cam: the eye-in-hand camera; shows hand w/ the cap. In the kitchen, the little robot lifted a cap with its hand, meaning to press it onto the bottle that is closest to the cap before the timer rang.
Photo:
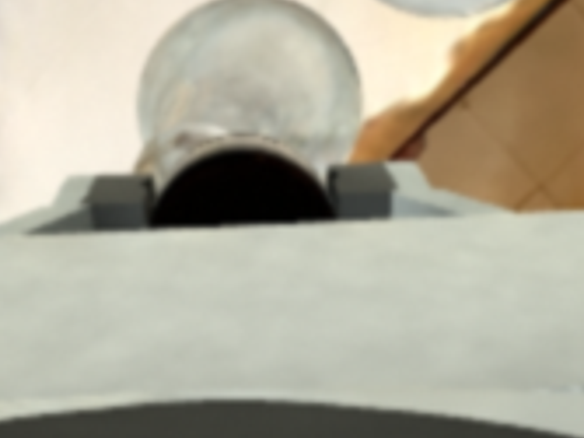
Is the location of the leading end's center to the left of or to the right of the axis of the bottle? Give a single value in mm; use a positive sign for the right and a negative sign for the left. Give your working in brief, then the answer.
Leading end at (242, 220), bottle at (186, 202)
Gap along the axis ≈ 21.0 mm
Pushed straight on, it lands at (252, 192)
Its miss has a component of 65.5 px to the right
Scale that way ≈ 5.14 px/mm
Offset = 65.5 / 5.14 = 12.7 mm
Answer: 12.7

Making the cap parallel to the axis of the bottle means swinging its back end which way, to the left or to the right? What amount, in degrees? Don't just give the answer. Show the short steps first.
Leading end at (242, 220)
10 mm back along its center line: (243, 235)
If it were straight, that would be at (237, 236)
The difference has a component of 5.9 px to the right
At about 6.32 px/mm, that's 5.9 / 6.32 = 0.9 mm
Its back end leans asin(0.9 / 10) = 5° that way, so its leading end points to the left
Answer: left, 5°

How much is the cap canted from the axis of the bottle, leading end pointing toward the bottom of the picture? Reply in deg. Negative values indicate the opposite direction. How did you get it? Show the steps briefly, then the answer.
Leading end at (242, 220)
10 mm back along its center line: (243, 235)
If it were straight, that would be at (237, 236)
The difference has a component of 0.2 px toward the top of the picture
At about 6.12 px/mm, that's 0.2 / 6.12 = 0.0 mm
Its back end leans asin(0.0 / 10) = 0° that way
Answer: 0
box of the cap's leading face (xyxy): [154, 132, 331, 303]
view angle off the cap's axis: 14°
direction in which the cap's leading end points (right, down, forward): [-0.01, -0.24, 0.97]
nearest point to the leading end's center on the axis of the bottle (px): (168, 230)
